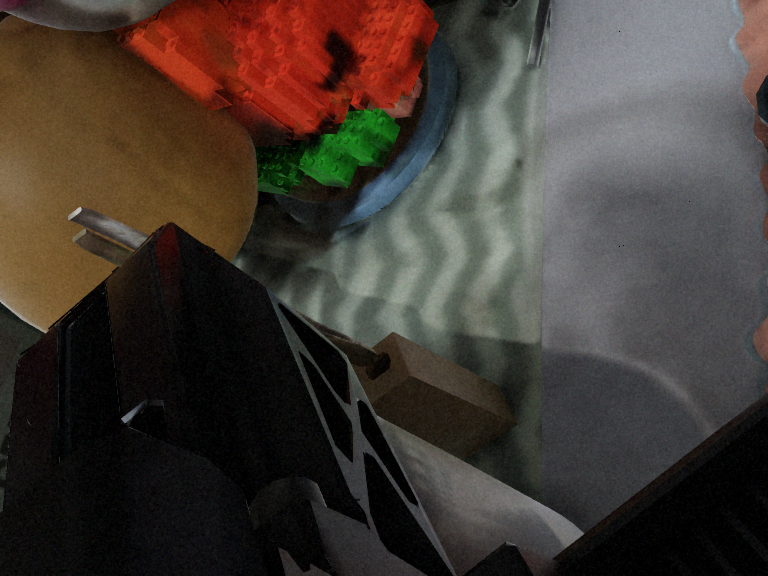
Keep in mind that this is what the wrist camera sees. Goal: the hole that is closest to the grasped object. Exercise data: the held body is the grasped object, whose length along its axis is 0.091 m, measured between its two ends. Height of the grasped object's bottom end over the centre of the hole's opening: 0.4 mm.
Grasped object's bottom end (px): (372, 360)
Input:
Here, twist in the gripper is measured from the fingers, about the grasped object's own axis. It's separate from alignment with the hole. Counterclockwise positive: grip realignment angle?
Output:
+12°
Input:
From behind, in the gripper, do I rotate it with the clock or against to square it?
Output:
against
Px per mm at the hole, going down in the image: 4.1
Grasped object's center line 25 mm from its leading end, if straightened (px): (303, 329)
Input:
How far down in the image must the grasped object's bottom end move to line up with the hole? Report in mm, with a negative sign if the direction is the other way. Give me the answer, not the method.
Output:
0
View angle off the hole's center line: 42°
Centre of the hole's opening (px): (378, 365)
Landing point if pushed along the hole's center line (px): (373, 361)
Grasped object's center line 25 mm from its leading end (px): (319, 336)
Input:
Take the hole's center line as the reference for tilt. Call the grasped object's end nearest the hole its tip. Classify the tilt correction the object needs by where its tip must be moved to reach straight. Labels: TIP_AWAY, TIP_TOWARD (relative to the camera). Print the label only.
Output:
TIP_TOWARD
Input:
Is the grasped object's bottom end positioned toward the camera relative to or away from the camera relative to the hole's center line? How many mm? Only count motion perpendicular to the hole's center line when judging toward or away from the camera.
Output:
2 mm away
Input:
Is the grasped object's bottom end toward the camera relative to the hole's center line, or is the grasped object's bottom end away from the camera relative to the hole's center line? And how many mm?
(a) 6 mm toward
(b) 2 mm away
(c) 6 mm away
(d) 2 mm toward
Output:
b
